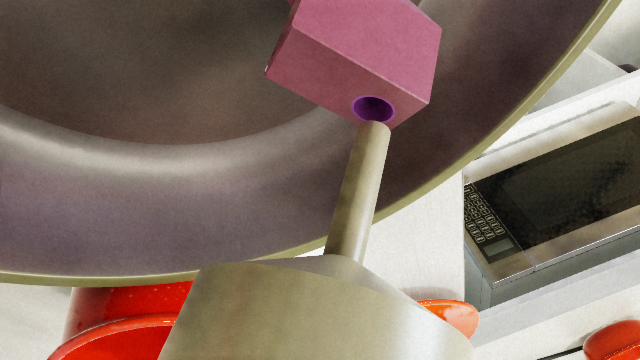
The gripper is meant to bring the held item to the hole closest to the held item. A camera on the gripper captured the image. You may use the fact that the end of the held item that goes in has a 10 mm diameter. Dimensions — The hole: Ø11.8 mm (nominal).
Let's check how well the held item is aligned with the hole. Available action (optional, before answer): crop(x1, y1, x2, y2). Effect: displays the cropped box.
crop(260, 30, 470, 240)
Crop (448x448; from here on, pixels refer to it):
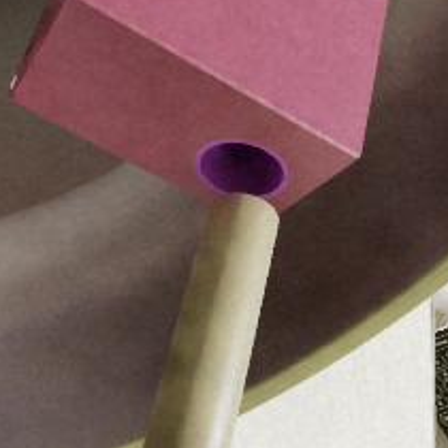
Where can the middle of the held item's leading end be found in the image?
(242, 217)
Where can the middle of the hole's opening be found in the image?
(241, 170)
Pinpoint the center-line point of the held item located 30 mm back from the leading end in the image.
(197, 402)
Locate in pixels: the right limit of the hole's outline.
(282, 180)
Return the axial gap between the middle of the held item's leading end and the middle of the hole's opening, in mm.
4.9 mm
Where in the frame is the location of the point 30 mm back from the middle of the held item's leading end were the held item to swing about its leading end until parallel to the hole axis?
(195, 413)
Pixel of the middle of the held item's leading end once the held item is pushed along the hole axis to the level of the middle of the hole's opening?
(249, 189)
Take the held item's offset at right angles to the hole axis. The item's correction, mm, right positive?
-1.8 mm
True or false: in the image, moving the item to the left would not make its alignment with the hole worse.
True
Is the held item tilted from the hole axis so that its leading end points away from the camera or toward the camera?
away
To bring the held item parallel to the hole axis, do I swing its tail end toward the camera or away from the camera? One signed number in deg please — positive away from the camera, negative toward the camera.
7
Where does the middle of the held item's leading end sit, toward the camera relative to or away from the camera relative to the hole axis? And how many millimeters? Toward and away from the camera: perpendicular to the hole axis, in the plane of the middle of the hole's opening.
away, 3.9 mm
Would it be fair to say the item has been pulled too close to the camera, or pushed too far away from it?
pushed
